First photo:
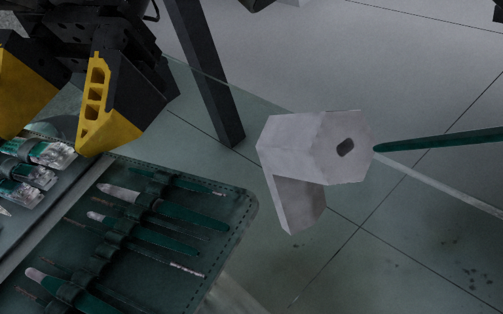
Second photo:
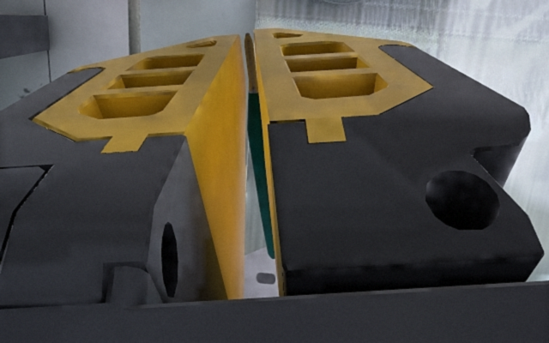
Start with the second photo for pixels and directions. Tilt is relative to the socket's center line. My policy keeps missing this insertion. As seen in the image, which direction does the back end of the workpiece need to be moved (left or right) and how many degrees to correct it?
Right, 15 degrees
